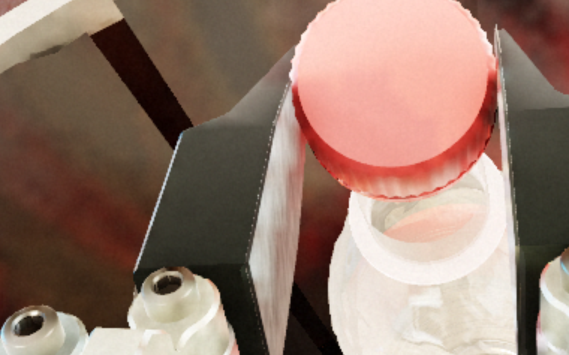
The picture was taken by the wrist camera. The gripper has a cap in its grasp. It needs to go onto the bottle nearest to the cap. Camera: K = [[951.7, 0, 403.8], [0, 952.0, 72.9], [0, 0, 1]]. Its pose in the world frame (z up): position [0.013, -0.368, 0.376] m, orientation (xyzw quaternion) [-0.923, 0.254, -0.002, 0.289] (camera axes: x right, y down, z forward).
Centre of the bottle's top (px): [427, 205]
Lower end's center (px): [399, 108]
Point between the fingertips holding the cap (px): [397, 48]
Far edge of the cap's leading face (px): [375, 23]
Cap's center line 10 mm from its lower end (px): [395, 89]
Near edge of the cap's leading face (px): [425, 199]
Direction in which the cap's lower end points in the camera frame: [0.06, 0.32, 0.95]
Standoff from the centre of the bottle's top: 45 mm
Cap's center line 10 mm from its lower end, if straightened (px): [389, 75]
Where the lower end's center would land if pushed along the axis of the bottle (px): [432, 221]
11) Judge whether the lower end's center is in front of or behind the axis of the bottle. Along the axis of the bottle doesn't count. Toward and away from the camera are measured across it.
In front
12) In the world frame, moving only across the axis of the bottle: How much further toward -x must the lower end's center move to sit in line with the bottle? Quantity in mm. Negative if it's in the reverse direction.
-1
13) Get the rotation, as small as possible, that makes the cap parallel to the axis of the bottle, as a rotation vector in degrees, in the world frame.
[-15, 3, 0]
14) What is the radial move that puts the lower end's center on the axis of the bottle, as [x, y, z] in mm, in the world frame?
[0.8, 3.7, 0.0]
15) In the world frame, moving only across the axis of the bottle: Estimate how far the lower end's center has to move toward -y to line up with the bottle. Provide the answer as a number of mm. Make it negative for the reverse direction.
-4
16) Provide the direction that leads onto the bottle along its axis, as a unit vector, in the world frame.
[0.00, 0.00, -1.00]
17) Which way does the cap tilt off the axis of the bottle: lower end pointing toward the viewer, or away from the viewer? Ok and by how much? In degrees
Away, 15°
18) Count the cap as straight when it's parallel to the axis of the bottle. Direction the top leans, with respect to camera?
Toward the camera.
